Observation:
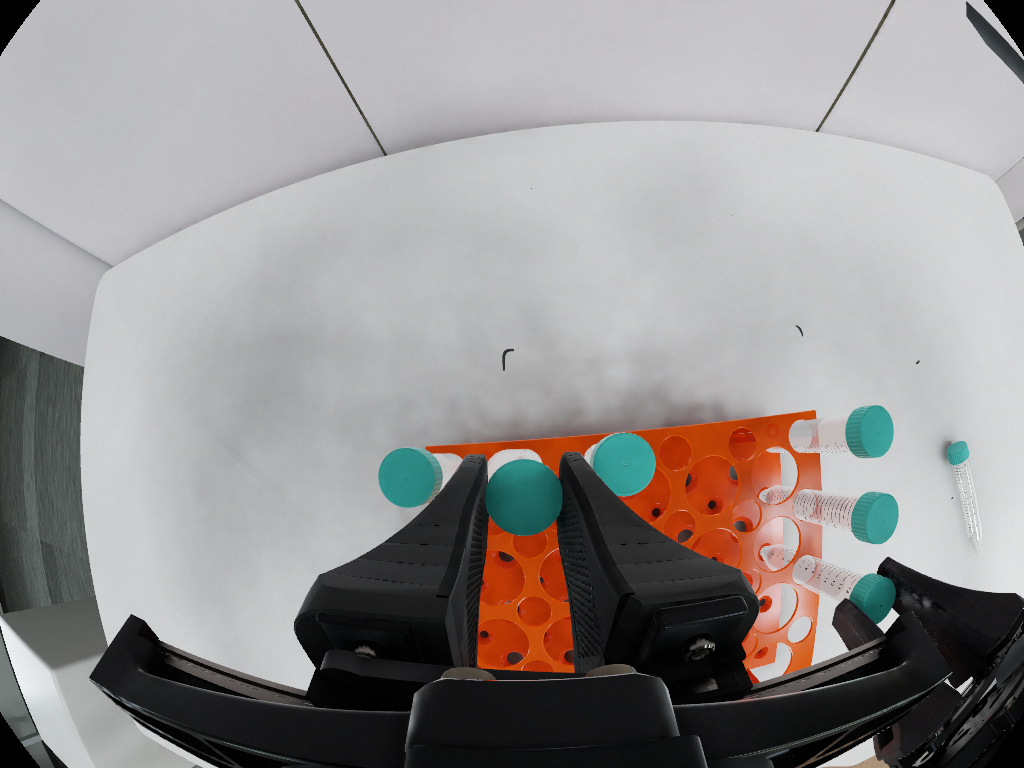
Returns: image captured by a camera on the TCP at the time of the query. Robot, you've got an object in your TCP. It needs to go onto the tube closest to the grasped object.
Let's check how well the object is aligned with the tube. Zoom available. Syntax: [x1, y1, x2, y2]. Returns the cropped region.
[460, 410, 610, 560]
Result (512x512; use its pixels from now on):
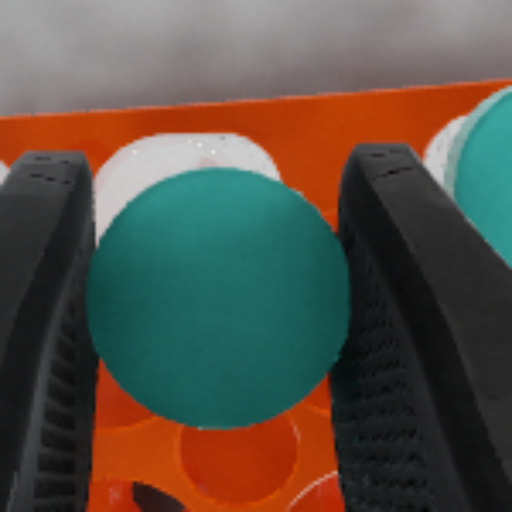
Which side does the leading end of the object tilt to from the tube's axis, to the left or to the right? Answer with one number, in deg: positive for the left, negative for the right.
6
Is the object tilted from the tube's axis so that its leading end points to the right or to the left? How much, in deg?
6° left
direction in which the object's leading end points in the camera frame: [0.00, 0.20, 0.98]
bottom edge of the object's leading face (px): [216, 416]
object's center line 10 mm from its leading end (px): [219, 299]
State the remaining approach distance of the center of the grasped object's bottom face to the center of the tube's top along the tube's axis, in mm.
Can't tell exactly from nearly end-on: roughly 3 to 17 mm. A side view would help.
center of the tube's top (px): [169, 220]
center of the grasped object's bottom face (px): [216, 291]
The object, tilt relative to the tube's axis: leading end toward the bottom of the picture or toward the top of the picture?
down
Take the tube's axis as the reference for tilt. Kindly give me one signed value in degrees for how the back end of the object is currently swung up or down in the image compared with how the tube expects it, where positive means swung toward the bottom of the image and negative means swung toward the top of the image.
-3°
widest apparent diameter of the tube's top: 174 px
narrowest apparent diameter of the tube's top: 170 px
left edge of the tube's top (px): [82, 219]
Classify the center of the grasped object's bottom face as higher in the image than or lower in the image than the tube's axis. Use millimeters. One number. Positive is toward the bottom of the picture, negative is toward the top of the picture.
5.2
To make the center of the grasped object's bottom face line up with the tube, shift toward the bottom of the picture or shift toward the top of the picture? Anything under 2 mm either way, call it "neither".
up
